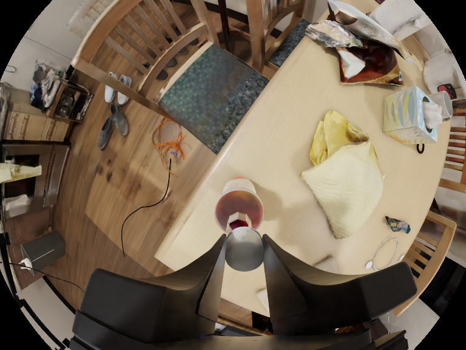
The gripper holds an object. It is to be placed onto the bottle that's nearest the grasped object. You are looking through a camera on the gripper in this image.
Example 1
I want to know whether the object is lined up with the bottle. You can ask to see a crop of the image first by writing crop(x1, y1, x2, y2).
crop(200, 190, 300, 290)
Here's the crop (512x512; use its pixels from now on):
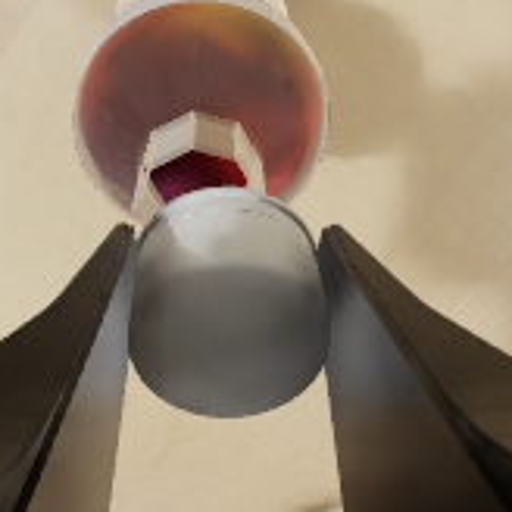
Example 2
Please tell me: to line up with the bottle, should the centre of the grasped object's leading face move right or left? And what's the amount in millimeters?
5.0 mm left
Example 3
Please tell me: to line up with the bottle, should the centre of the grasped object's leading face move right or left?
left
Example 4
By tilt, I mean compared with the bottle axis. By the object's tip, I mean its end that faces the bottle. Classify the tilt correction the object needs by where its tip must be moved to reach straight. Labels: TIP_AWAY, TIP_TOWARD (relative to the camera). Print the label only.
TIP_AWAY
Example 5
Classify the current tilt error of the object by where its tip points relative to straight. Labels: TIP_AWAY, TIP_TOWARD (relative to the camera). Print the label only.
TIP_TOWARD
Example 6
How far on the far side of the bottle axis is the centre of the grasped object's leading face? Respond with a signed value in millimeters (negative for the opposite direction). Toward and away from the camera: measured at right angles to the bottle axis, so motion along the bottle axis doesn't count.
+2.5
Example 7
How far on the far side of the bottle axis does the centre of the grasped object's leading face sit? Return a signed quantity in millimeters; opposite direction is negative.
+2.5
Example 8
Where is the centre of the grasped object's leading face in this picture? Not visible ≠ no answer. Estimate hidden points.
[225, 267]
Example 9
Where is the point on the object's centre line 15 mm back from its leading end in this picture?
[227, 316]
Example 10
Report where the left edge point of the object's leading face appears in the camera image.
[131, 266]
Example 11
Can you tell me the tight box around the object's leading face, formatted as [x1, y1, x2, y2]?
[132, 186, 318, 340]
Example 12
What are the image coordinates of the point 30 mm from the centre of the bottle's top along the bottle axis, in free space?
[195, 276]
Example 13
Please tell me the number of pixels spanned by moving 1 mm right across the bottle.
5.2
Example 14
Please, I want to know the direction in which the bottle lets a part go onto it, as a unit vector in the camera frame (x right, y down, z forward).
[0.05, -0.09, 0.99]
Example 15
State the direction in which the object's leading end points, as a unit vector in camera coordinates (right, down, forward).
[0.04, -0.17, 0.99]
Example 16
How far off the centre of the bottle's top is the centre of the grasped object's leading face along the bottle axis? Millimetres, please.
21.9 mm
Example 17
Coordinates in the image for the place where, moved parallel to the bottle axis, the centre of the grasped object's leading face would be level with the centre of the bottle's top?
[223, 215]
